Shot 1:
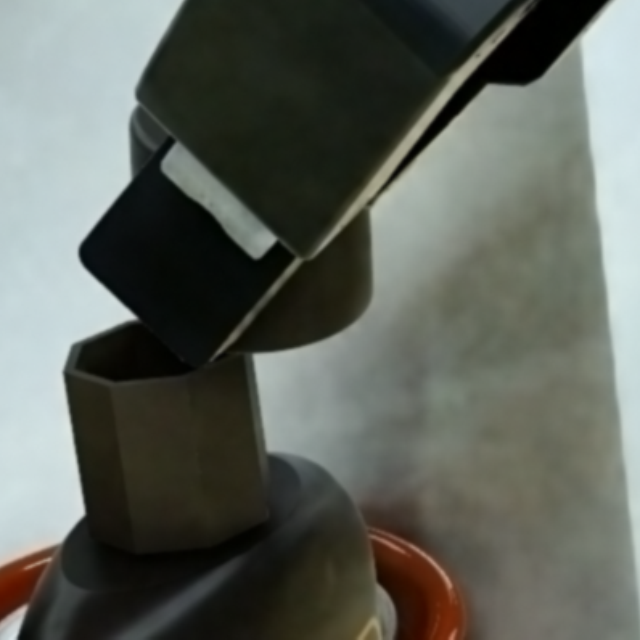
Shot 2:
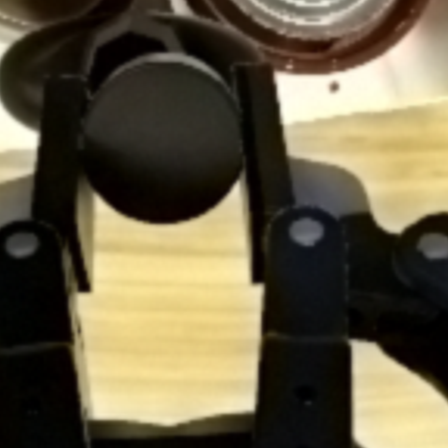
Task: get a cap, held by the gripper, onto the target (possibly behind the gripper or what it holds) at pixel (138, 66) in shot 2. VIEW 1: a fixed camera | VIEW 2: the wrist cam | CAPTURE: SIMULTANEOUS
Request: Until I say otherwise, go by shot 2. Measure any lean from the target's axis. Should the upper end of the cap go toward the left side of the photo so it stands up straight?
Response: No

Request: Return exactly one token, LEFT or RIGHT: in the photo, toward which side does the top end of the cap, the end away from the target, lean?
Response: LEFT

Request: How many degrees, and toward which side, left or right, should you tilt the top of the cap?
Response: 5 degrees, right

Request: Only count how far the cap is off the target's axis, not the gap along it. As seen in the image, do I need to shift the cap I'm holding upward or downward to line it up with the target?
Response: upward

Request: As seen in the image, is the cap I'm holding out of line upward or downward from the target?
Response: downward

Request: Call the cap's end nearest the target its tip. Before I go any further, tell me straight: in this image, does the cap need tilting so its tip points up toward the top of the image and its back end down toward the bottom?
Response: No

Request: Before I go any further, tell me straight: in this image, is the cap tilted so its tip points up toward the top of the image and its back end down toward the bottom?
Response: Yes

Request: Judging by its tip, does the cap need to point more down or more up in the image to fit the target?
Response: down

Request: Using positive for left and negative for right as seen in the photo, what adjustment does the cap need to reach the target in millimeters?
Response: +5 mm

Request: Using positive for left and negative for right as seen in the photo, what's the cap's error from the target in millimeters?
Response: -5 mm

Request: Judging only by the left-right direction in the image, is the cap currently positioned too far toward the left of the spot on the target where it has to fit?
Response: No
